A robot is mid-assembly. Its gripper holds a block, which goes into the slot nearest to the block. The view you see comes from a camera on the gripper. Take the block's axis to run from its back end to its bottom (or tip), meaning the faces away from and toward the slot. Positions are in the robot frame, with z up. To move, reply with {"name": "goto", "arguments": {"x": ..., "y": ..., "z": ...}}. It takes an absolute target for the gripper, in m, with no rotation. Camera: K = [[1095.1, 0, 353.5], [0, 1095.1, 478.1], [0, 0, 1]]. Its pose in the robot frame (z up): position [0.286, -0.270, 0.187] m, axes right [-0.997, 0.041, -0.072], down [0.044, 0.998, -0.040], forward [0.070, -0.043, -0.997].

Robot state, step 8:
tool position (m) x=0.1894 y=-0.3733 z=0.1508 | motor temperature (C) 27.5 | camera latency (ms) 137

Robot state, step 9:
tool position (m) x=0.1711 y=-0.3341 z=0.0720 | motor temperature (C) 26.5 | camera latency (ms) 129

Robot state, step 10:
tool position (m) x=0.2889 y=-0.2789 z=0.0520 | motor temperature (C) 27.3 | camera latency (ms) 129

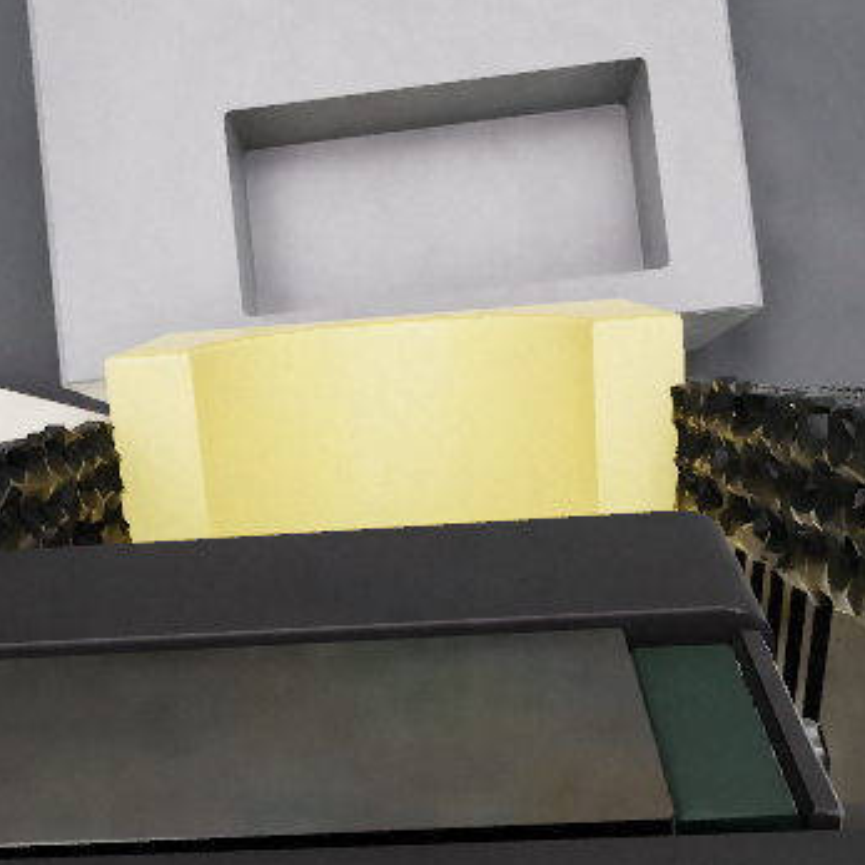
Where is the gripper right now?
x=0.2889 y=-0.2789 z=0.0520
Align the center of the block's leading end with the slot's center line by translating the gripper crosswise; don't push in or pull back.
{"name": "goto", "arguments": {"x": 0.2819, "y": -0.3127, "z": 0.0520}}
